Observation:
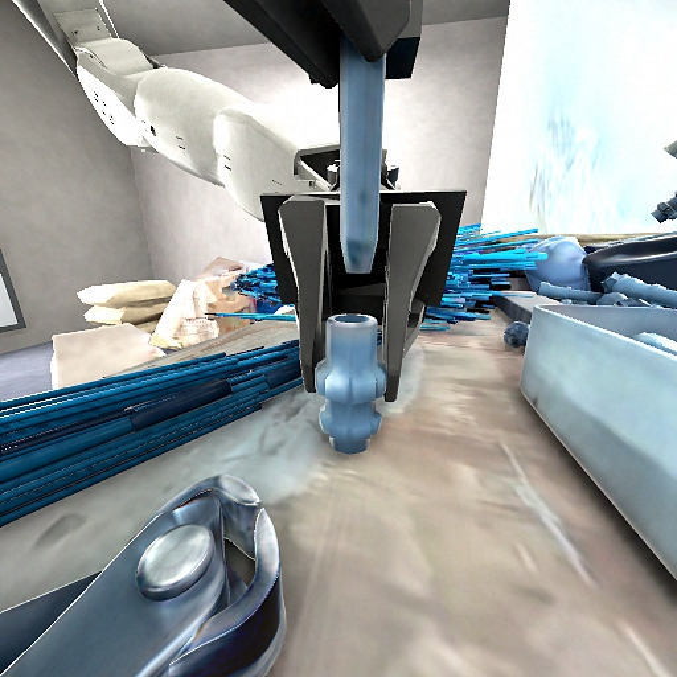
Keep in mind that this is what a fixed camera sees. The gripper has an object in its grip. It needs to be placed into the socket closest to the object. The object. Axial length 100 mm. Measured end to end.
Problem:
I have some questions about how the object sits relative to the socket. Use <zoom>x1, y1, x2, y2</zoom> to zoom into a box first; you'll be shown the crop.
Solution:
<zoom>240, 120, 470, 350</zoom>
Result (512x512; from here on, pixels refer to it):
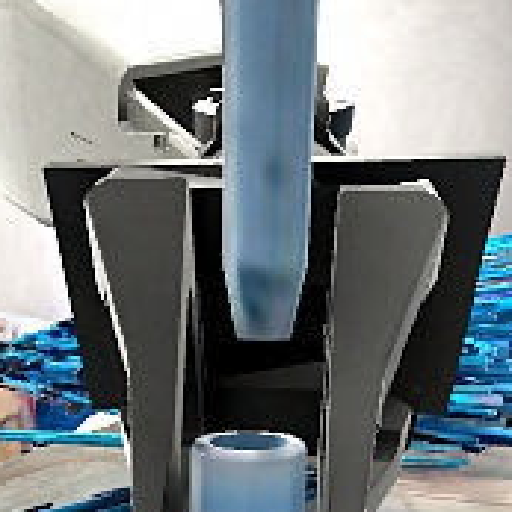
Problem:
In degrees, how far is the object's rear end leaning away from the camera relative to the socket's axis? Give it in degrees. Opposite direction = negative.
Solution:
0
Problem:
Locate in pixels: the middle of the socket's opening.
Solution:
(248, 442)
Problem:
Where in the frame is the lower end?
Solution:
(263, 339)
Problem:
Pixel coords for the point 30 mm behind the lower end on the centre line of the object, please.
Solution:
(270, 71)
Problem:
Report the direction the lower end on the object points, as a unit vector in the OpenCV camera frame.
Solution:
[-0.01, 0.96, 0.27]
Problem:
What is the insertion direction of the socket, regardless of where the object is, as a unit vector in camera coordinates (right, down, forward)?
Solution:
[0.00, 0.96, 0.28]
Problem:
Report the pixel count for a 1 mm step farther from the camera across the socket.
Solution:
1.6
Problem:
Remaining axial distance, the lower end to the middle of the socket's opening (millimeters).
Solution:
13 mm
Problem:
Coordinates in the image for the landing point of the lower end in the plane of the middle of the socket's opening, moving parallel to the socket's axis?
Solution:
(261, 439)
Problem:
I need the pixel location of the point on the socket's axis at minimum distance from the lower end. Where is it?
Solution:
(249, 339)
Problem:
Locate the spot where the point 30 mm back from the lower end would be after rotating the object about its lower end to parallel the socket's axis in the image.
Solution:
(267, 71)
